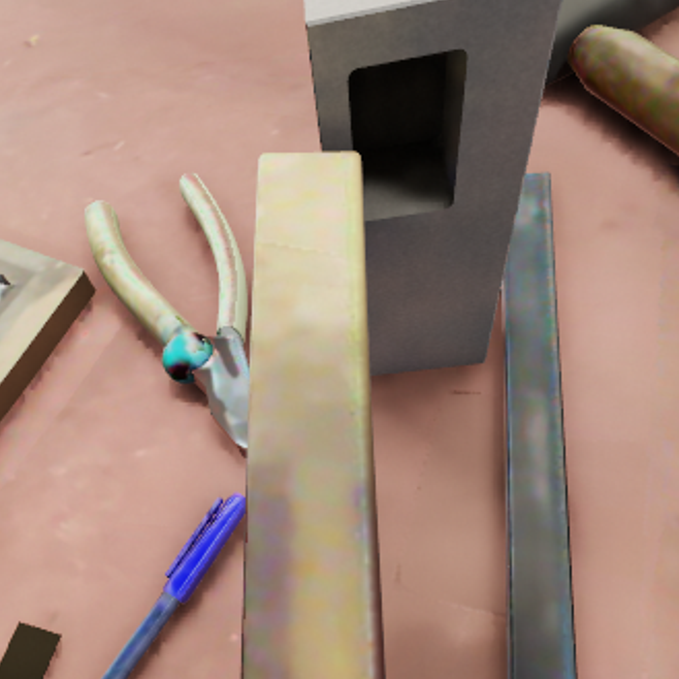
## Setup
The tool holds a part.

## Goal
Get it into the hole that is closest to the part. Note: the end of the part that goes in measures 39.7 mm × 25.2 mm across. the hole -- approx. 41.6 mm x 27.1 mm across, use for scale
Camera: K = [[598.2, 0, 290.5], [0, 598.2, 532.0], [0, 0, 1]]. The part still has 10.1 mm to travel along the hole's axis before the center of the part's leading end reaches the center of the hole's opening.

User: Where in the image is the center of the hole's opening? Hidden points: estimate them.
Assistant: (405, 146)
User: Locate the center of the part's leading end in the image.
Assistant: (309, 217)
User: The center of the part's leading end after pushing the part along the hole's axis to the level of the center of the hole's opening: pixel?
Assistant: (308, 191)
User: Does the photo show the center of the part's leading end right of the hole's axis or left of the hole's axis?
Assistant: Left
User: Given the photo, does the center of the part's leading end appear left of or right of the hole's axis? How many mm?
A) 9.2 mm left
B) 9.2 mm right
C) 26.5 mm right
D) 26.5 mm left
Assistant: D
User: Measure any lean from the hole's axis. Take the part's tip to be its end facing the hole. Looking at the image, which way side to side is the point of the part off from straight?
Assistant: Right
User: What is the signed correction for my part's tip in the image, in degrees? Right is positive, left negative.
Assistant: -1.5°
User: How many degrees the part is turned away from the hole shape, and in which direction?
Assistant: 8.1° clockwise
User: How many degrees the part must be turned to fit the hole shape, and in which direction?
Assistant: 8.1° counterclockwise
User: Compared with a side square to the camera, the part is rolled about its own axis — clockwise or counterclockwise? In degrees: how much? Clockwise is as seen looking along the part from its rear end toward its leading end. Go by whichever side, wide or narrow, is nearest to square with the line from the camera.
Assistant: 0.6° clockwise
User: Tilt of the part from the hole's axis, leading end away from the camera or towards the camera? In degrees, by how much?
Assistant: 1.2° towards
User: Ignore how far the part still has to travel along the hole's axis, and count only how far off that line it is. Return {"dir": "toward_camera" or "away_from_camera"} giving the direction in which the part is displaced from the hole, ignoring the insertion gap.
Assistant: {"dir": "away_from_camera"}
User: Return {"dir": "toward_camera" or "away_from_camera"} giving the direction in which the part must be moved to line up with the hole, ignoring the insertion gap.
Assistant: {"dir": "toward_camera"}
